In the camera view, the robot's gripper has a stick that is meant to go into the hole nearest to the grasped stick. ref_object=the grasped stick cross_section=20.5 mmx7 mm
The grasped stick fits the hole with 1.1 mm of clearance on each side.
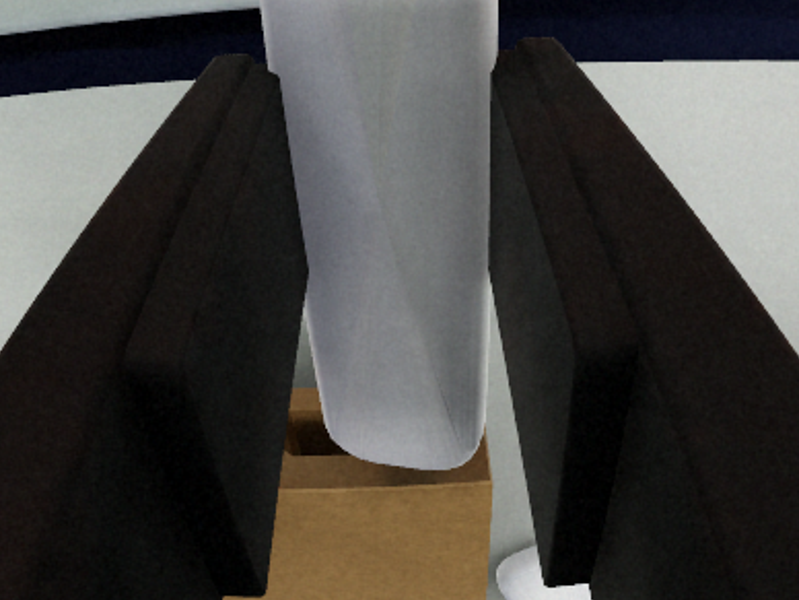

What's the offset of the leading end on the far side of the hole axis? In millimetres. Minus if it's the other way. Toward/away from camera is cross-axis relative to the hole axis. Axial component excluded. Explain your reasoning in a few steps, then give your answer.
Leading end at (406, 453), hole at (355, 431)
Gap along the axis ≈ 6.6 mm
Pushed straight in, it lands at (408, 481)
Its miss has a component of 56.0 px towards the camera
Scale that way ≈ 5.34 px/mm
Offset = 56.0 / 5.34 = 10.5 mm
Answer: -10.5
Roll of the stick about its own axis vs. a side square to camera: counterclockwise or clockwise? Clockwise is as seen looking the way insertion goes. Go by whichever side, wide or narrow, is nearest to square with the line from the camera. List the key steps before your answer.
Across its leading end, its midline runs from (352, 445) to (460, 460)
Square to the camera, that would run from (351, 456) to (460, 448)
So it's rolled about 15° clockwise
Answer: Clockwise
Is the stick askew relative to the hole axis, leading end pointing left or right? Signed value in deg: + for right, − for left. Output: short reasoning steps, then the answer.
Leading end at (406, 453)
50 mm back along its center line: (382, 120)
If it were straight, that would be at (380, 115)
The difference has a component of 1.7 px right
At about 10.7 px/mm, that's 1.7 / 10.7 = 0.2 mm
Its rear end leans asin(0.2 / 50) = 0° that way
Answer: 0
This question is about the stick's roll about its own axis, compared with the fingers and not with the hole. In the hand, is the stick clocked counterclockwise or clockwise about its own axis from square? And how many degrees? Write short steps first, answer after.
Across its leading end, its midline runs from (352, 445) to (460, 460)
Square in the fingers, that would run from (351, 455) to (461, 450)
So it's rolled about 13° clockwise
Answer: Clockwise, 13°
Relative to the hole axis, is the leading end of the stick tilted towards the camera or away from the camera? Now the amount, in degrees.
Away, 1°
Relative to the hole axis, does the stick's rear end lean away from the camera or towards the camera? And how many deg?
Towards, 1°
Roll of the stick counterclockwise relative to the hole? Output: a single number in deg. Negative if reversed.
-13
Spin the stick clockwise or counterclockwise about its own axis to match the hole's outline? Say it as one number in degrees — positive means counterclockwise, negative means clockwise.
+13
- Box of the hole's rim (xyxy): [281, 406, 430, 455]
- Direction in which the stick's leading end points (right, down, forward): [0.03, 0.85, 0.53]
